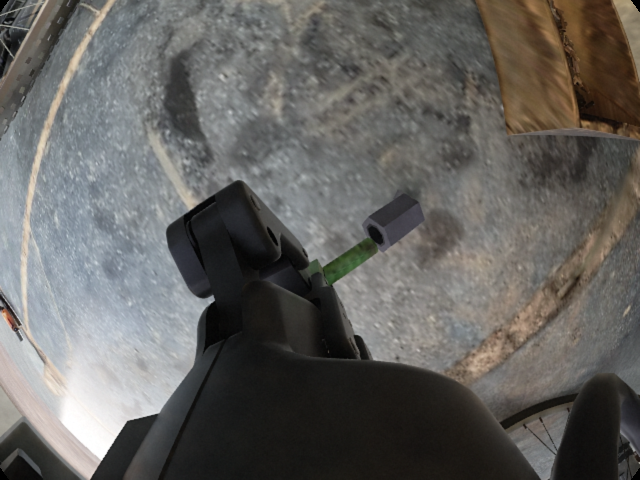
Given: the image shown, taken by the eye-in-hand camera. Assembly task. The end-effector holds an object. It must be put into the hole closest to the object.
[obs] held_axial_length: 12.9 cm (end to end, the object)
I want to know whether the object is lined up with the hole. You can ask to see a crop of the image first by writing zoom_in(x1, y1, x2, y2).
zoom_in(310, 200, 410, 300)
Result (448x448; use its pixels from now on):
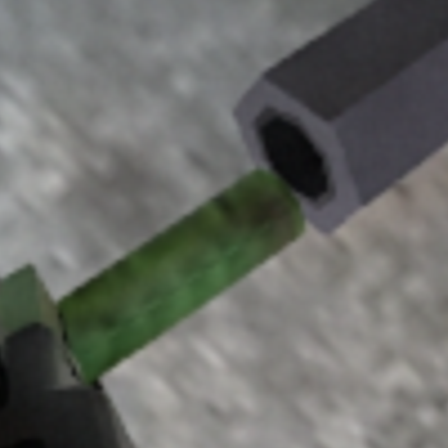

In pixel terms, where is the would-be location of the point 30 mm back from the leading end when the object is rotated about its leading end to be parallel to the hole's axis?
(126, 310)

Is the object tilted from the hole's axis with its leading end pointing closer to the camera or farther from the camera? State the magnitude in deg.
closer, 5 degrees

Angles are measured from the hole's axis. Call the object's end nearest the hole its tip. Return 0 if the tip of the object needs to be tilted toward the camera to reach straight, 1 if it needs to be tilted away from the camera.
1

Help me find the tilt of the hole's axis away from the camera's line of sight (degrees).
61 degrees

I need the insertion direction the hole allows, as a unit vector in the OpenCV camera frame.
[0.80, -0.51, 0.32]

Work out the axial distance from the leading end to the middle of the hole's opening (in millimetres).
5.6 mm

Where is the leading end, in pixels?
(283, 199)

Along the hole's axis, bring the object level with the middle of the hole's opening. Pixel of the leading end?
(309, 180)

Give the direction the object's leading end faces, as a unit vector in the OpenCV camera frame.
[0.82, -0.52, 0.24]

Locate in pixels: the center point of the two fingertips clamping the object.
(6, 380)

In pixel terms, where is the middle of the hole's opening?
(293, 158)

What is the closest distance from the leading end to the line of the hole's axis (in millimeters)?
4.1 mm

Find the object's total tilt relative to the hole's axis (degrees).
5 degrees
